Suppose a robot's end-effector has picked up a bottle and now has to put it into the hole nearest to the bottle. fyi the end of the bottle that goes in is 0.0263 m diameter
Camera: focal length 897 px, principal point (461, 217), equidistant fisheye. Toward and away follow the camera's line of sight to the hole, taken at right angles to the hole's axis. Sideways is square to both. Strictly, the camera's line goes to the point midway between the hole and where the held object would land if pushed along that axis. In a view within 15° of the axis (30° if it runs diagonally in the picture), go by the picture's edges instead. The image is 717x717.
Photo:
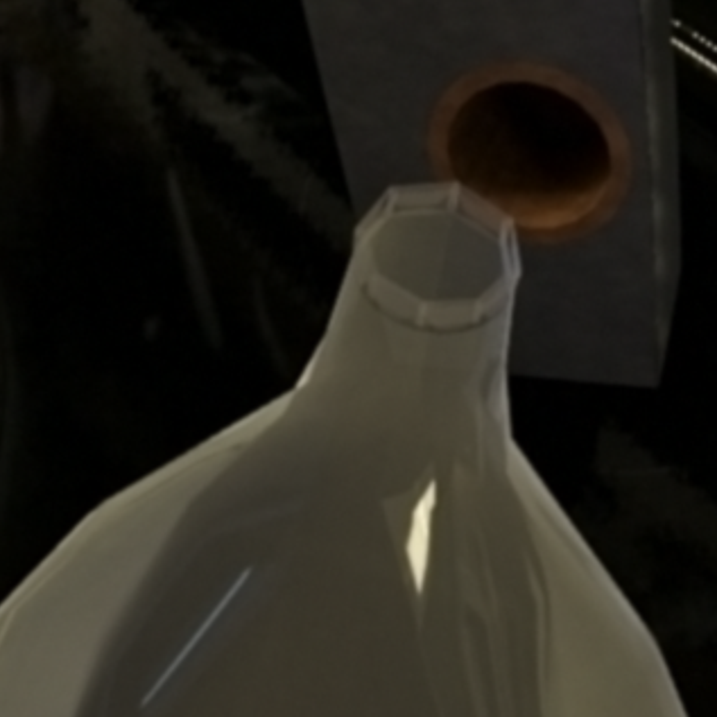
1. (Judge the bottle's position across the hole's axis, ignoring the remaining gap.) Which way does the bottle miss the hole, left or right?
left
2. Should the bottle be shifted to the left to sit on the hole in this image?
No
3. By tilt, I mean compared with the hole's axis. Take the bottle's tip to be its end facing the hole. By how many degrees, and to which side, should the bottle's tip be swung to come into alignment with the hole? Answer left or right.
10.5 degrees, right
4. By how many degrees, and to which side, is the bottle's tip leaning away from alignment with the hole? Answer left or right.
10.5 degrees, left
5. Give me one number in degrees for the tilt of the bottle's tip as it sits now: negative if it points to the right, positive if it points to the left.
+10.5°
